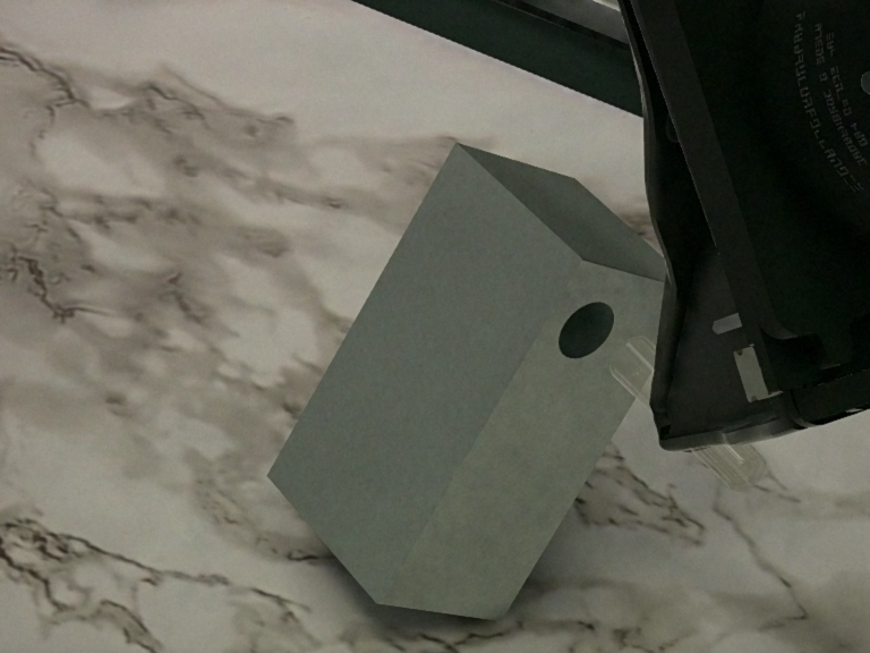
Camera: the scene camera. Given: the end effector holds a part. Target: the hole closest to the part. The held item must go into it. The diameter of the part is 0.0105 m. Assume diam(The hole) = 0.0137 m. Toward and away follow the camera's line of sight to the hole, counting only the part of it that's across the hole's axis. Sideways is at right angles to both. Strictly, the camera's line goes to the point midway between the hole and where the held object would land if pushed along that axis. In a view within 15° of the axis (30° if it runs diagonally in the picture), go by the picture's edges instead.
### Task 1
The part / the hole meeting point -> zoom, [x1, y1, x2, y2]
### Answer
[510, 250, 660, 400]
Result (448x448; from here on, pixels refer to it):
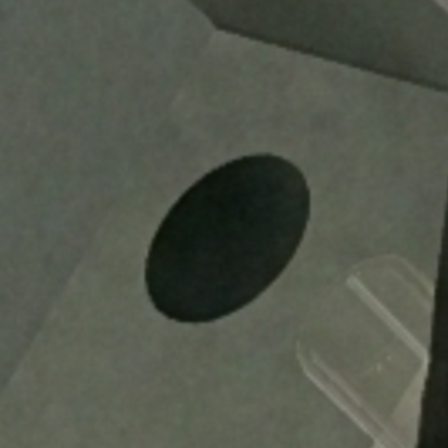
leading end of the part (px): (359, 318)
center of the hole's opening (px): (227, 239)
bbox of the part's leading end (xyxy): [295, 253, 423, 381]
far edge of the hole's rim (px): (273, 282)
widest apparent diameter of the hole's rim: 199 px
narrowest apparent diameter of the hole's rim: 126 px
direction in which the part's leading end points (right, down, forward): [-0.52, -0.55, 0.65]
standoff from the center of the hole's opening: 0.91 cm
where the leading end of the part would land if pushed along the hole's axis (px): (285, 247)
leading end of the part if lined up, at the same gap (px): (302, 310)
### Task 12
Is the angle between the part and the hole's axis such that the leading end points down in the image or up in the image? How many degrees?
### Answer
up, 1°
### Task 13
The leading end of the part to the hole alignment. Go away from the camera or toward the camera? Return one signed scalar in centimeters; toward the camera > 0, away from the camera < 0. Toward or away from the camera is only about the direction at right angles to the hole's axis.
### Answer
0.51
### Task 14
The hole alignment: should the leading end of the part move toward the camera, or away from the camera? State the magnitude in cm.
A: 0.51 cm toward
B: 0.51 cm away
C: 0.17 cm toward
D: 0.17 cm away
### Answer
A
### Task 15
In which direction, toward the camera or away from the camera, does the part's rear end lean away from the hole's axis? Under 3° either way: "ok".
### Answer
ok
